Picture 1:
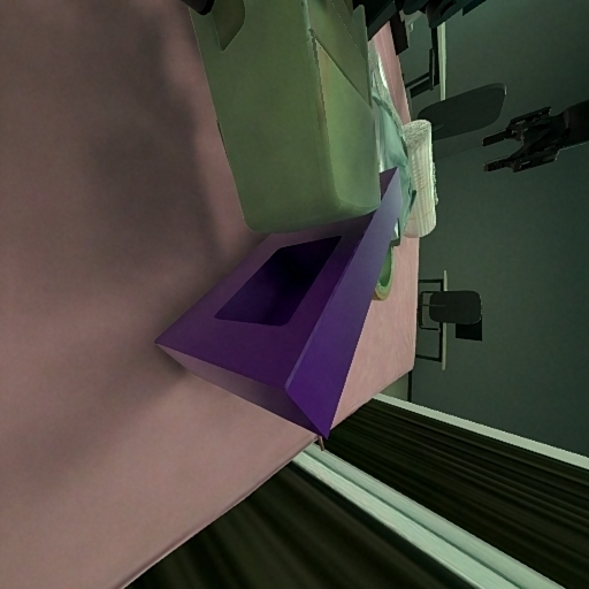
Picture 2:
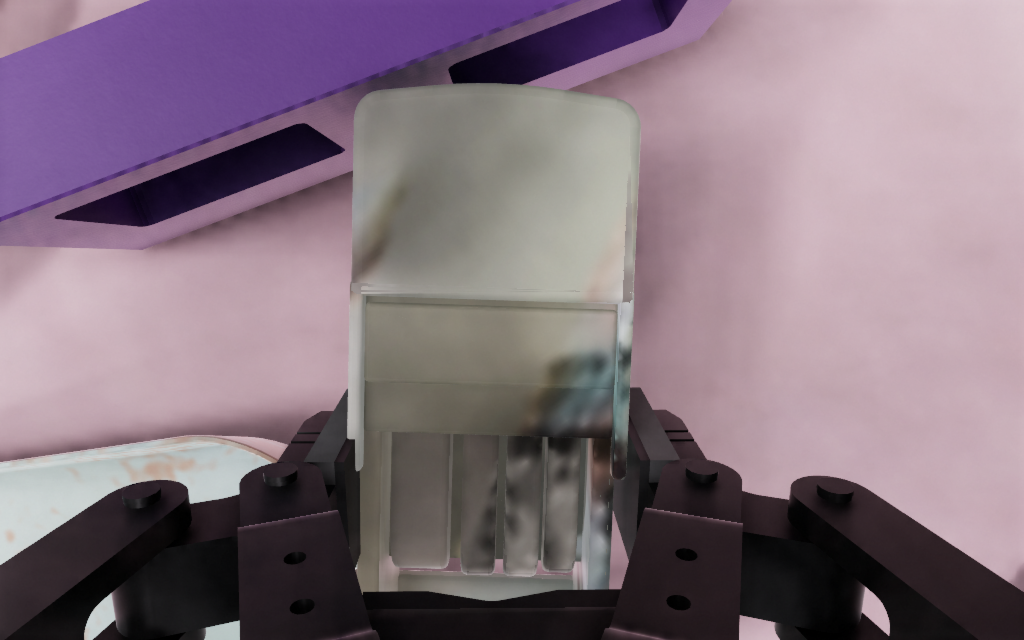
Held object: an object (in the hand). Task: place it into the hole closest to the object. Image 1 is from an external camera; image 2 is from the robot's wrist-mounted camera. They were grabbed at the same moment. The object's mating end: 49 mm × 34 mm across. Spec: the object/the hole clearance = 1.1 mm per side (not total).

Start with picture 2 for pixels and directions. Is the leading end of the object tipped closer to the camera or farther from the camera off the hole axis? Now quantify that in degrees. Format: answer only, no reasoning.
farther, 3°

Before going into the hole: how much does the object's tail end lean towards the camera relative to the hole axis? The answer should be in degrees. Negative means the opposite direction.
+3

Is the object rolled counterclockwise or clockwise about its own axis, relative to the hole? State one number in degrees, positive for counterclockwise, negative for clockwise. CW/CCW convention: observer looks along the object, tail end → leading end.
0

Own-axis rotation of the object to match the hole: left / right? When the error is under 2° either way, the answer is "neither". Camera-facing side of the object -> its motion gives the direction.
neither

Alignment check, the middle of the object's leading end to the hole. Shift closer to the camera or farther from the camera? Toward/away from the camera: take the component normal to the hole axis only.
farther

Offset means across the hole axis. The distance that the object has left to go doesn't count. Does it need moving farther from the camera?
Yes.

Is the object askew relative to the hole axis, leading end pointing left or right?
right

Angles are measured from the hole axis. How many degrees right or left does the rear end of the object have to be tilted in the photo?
22° right.

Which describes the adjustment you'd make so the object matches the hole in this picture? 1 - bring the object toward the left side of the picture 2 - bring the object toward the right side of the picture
2

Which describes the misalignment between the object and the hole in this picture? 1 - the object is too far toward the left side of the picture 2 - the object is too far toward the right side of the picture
1
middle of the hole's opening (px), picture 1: x=281, y=274
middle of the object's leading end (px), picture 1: x=321, y=225
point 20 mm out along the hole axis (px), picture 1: x=255, y=227
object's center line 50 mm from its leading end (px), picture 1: x=296, y=65
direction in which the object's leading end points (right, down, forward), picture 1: [0.20, 0.95, 0.26]
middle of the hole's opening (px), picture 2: x=570, y=45
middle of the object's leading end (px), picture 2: x=499, y=102
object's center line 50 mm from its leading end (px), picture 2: x=491, y=363
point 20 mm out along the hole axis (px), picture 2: x=602, y=137
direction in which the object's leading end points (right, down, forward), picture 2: [0.03, -1.00, -0.07]
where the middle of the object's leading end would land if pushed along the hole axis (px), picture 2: x=483, y=58
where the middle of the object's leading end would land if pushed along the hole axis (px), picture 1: x=328, y=244

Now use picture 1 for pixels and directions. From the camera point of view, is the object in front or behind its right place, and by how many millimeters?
Behind, 6.3 mm

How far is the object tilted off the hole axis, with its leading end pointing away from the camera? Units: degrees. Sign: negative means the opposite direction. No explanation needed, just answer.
-18

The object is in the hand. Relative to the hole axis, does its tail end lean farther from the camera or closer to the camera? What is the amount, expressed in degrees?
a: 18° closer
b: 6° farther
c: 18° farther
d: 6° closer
c
